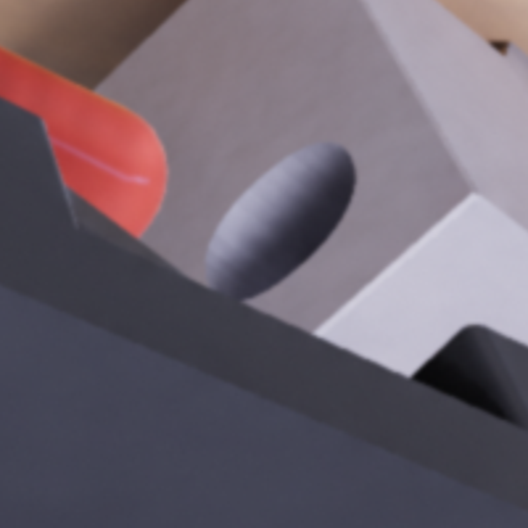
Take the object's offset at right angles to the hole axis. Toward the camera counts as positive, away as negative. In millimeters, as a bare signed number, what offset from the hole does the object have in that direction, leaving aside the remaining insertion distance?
4
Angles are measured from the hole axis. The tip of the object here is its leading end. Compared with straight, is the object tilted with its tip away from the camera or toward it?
It's tilted with its tip away from the camera.
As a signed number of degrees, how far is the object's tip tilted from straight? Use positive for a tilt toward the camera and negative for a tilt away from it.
-4°
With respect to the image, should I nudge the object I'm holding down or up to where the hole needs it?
up
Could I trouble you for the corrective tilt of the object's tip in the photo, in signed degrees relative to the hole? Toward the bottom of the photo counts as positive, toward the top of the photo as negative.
+8°
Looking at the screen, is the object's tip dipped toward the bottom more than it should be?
No
